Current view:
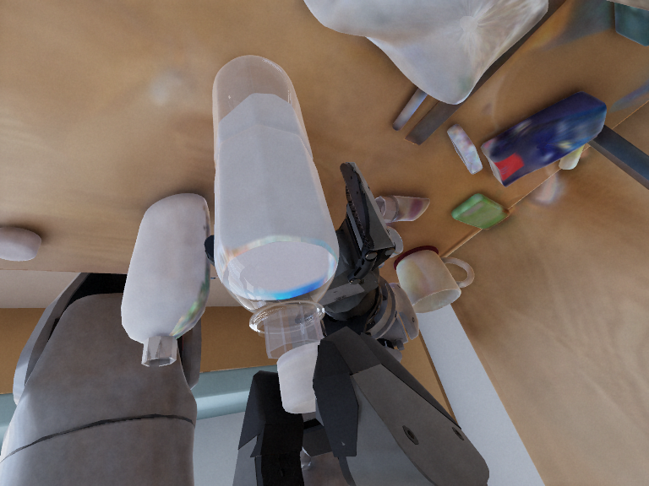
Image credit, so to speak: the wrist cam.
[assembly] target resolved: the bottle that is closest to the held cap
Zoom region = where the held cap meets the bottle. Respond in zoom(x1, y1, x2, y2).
zoom(240, 280, 400, 440)
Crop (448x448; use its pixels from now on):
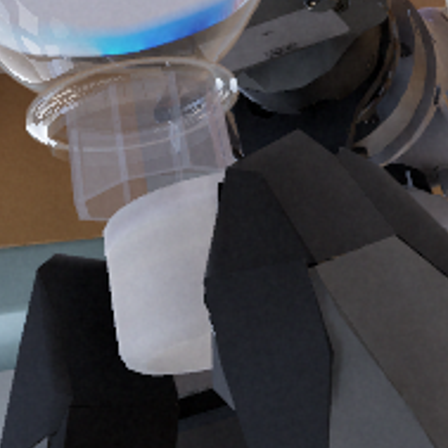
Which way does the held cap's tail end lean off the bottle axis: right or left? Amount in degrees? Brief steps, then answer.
Leading end at (208, 212)
10 mm back along its center line: (222, 285)
If it were straight, that would be at (222, 286)
The difference has a component of 0.3 px left
At about 7.4 px/mm, that's 0.3 / 7.4 = 0.0 mm
Its tail end leans asin(0.0 / 10) = 0° that way
Final answer: 0°
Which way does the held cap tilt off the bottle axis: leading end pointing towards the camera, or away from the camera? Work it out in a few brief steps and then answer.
If it were straight, the held cap would be seen about 76° from end-on
It's seen about 73° from end-on
Its tail end leans 76 - 73 = 3° towards the camera, so its leading end points away from the camera
Final answer: Away
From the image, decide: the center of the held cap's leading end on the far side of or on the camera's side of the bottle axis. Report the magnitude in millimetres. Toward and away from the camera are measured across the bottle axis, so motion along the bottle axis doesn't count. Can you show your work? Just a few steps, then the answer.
Leading end at (208, 212), bottle at (157, 195)
Gap along the axis ≈ 3.8 mm
Pushed straight on, it lands at (203, 185)
Its miss has a component of 0.2 px away from the camera
Scale that way ≈ 1.92 px/mm
Offset = 0.2 / 1.92 = 0.1 mm
Final answer: Far side, 0.1 mm
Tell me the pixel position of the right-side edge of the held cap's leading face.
(309, 189)
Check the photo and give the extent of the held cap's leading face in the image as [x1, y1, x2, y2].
[103, 168, 308, 249]
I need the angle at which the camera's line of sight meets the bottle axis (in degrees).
75°
